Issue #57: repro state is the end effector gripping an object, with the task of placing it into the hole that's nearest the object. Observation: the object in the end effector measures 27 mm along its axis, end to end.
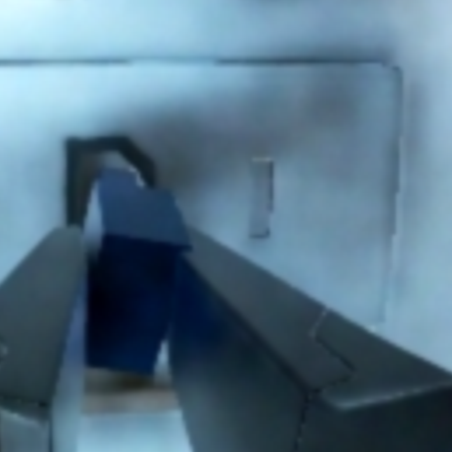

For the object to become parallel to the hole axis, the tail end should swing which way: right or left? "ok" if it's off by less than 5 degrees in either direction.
ok
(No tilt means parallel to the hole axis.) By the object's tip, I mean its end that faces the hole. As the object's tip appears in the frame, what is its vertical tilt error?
Tip tilted up
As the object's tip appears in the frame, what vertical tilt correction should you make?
Tip tilted down
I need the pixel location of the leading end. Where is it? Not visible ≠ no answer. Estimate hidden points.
(112, 215)
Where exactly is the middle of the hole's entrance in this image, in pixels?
(110, 205)
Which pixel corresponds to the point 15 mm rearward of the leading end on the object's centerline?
(121, 263)
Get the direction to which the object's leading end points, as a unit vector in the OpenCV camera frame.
[-0.03, -0.44, 0.90]
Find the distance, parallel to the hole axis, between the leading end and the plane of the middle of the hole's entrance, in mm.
Can't tell exactly when looking along the axis: roughly 2 to 16 mm. A side view would help.
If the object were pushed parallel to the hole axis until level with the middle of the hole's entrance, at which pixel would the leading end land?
(108, 203)
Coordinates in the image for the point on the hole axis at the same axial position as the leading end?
(115, 217)
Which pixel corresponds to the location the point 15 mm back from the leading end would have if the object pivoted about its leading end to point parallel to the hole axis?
(122, 240)
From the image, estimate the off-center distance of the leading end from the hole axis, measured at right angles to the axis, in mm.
1
